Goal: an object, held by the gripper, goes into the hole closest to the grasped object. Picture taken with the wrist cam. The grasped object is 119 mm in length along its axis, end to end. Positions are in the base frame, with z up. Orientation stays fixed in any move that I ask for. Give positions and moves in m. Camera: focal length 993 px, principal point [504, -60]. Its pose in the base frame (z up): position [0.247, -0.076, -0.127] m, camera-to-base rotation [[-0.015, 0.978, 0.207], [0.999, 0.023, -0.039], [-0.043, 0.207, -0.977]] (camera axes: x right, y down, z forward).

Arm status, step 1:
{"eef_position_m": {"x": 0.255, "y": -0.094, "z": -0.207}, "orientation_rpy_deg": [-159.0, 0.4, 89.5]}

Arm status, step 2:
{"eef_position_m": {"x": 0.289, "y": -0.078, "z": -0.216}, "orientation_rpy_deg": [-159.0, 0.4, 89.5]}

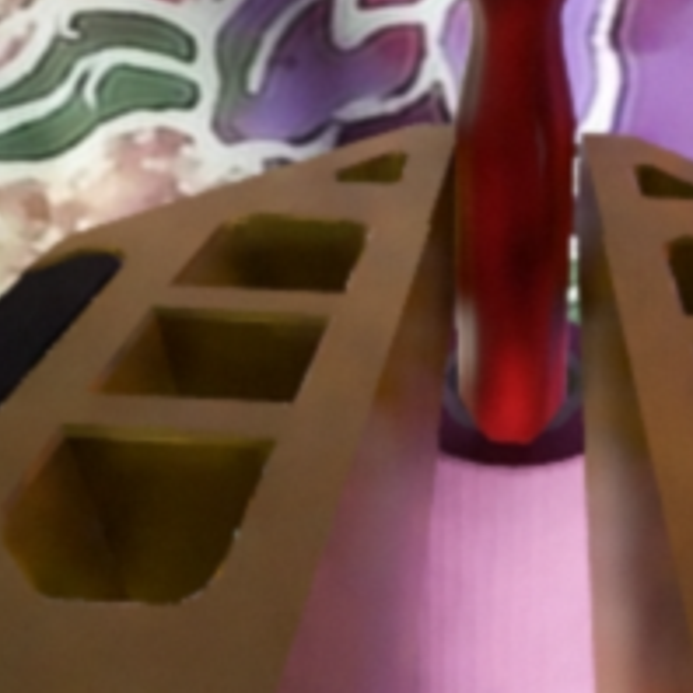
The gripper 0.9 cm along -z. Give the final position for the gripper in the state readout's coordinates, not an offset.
{"x": 0.289, "y": -0.078, "z": -0.225}

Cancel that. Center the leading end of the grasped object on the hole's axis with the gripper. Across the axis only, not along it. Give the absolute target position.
{"x": 0.289, "y": -0.078, "z": -0.225}

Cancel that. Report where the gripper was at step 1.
{"x": 0.255, "y": -0.094, "z": -0.207}
